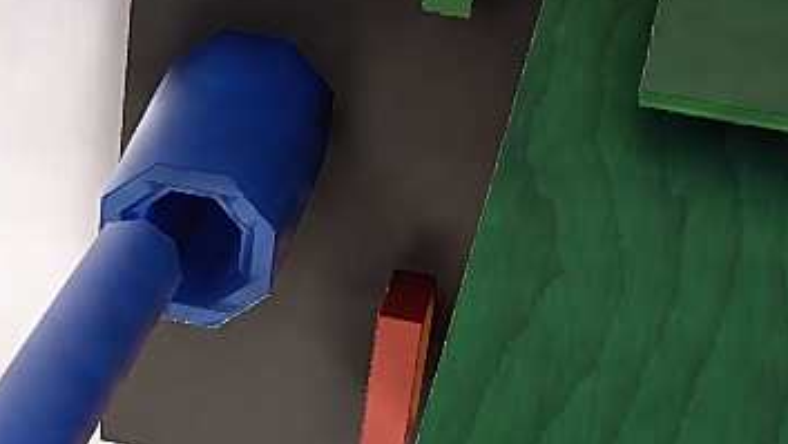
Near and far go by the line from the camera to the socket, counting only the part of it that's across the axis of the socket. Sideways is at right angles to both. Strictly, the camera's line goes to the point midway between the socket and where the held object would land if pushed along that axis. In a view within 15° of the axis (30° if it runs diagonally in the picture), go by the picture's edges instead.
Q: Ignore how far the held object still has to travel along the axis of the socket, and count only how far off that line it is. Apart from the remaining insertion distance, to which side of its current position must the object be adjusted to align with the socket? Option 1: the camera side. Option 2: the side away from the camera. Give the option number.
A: 2
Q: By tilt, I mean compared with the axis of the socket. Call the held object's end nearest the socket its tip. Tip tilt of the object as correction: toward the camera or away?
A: As correction, the tip should be tilted 11° toward the camera.
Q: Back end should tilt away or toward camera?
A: away
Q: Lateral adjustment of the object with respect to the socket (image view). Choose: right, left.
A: Right
